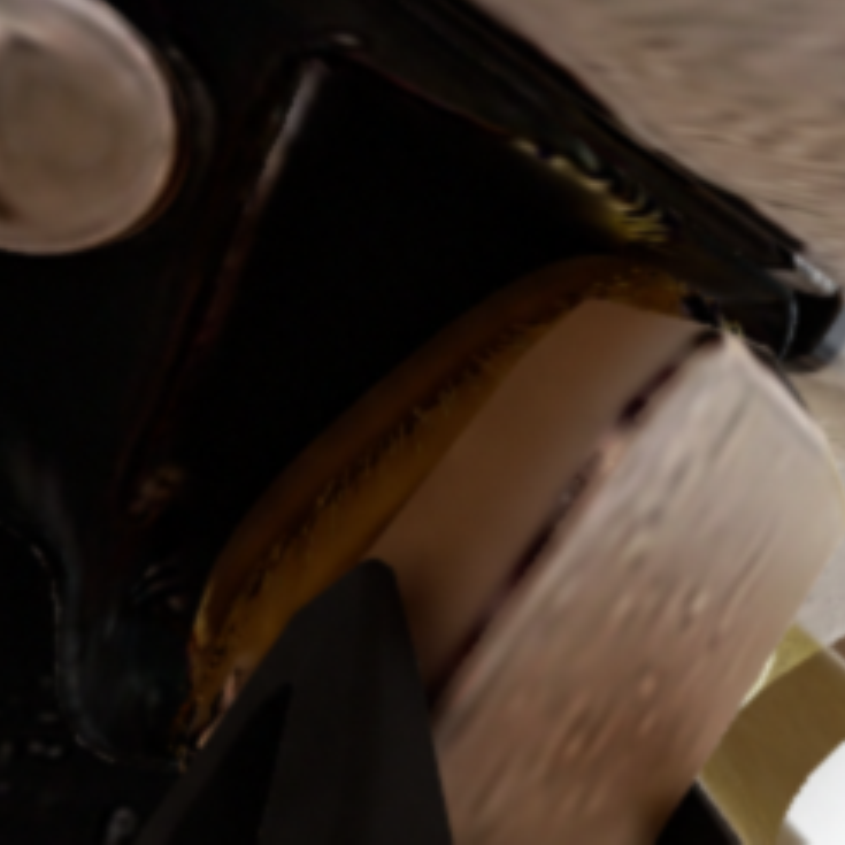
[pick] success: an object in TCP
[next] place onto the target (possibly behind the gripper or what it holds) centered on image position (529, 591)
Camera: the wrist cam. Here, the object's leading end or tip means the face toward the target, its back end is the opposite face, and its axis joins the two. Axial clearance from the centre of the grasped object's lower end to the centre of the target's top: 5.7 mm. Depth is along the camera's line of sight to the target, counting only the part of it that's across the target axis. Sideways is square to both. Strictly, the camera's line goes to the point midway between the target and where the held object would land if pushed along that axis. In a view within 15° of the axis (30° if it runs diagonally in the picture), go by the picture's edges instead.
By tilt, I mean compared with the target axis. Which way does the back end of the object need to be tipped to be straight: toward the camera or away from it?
The back end needs to be tipped away from the camera.

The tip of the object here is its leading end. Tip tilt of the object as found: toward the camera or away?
As found, the tip is tilted 2° away from the camera.

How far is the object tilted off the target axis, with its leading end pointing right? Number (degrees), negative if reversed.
-4

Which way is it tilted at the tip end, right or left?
left

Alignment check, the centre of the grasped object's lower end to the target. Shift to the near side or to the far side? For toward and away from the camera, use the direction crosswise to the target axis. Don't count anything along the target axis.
far side

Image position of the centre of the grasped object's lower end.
(520, 574)

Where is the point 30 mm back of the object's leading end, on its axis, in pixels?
(621, 713)

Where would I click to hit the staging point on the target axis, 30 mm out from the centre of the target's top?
(609, 737)

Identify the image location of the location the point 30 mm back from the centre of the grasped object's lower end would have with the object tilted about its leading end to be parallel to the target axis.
(608, 733)

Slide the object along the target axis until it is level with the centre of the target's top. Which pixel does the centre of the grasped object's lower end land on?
(509, 554)
